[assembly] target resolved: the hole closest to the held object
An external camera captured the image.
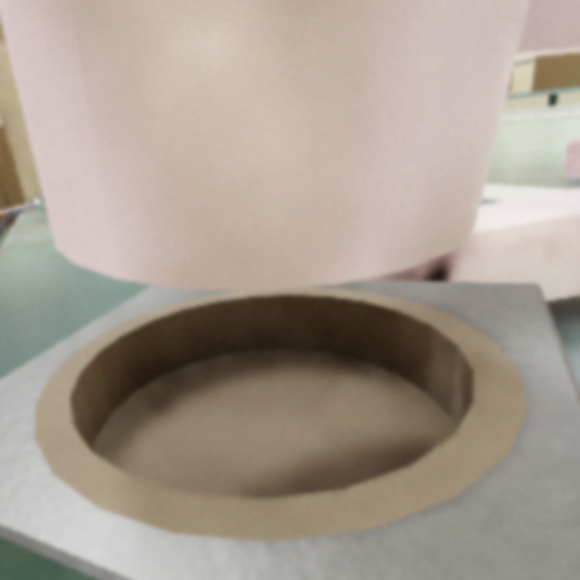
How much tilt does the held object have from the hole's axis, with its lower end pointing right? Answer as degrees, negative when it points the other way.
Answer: -4
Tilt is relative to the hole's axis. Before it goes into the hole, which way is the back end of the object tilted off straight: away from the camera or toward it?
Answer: The back end is tilted 6° toward the camera.
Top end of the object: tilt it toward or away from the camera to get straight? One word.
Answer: away
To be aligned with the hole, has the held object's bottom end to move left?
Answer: yes
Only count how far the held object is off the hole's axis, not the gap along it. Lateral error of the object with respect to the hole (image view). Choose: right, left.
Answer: Right
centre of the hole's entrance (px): (257, 360)
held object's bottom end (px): (250, 208)
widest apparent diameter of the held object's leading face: 421 px
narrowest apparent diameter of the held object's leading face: 122 px
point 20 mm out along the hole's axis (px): (246, 248)
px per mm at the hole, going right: 5.8
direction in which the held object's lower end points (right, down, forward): [0.07, 0.88, 0.47]
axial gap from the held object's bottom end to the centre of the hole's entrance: 26.2 mm
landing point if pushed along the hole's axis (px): (264, 358)
